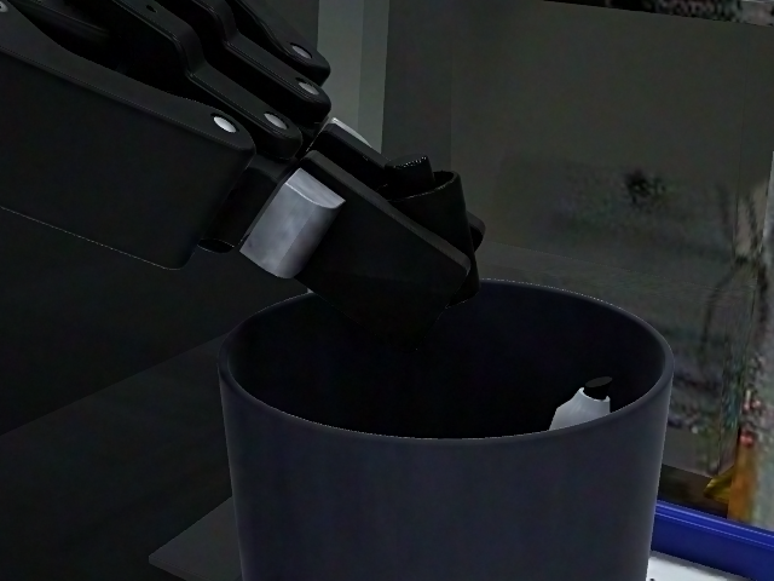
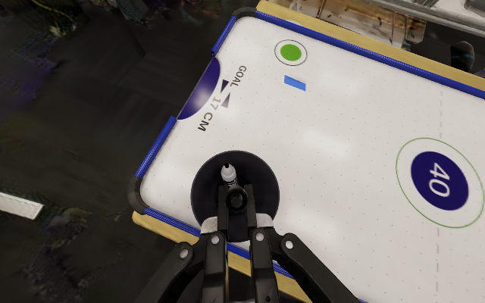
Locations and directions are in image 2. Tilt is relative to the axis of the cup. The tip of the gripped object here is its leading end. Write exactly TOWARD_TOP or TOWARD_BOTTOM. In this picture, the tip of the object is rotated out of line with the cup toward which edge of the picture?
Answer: TOWARD_TOP
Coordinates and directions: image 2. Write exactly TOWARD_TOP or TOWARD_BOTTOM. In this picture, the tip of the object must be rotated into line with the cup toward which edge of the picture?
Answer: TOWARD_BOTTOM
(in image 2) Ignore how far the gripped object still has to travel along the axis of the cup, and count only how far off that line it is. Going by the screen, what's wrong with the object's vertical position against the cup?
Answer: It's low
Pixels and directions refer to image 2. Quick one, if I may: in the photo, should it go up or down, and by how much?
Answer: Up, 0.8 mm
